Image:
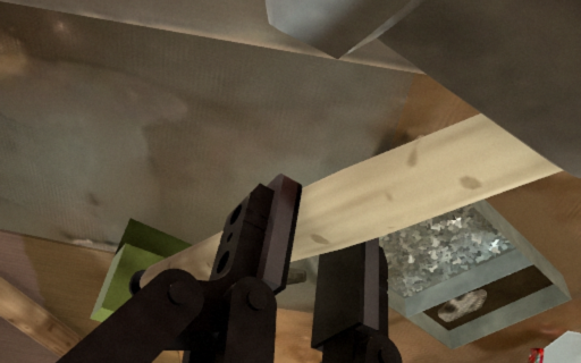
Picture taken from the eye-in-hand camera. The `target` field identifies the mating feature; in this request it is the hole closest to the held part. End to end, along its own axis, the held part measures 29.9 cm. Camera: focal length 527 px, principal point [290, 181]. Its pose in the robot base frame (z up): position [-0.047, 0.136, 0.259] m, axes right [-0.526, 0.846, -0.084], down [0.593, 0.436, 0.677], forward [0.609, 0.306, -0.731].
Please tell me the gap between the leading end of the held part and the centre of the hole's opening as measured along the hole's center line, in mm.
14.8 mm
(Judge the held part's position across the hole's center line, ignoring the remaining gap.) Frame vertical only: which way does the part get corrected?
Toward the top
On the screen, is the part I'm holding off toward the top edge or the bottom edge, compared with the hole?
bottom
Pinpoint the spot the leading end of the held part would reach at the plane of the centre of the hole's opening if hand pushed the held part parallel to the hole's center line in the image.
[146, 288]
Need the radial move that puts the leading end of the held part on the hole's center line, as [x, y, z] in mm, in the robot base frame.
[-0.5, 1.4, -1.6]
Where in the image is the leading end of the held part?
[152, 283]
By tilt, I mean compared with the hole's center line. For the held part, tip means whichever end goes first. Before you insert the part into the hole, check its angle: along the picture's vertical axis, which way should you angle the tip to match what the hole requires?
Down
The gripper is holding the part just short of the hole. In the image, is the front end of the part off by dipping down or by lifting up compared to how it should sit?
up
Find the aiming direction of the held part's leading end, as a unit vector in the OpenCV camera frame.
[-0.47, 0.26, 0.84]
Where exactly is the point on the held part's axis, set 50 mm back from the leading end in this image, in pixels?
[176, 274]
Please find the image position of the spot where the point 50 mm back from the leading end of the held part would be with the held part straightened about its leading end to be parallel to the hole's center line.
[178, 263]
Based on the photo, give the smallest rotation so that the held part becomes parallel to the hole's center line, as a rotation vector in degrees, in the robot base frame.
[0, -6, 2]
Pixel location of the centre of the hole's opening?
[149, 287]
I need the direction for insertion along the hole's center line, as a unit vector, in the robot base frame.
[0.96, 0.00, -0.29]
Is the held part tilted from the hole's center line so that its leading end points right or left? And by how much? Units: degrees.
0°
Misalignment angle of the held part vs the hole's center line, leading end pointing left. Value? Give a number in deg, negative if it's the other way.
0
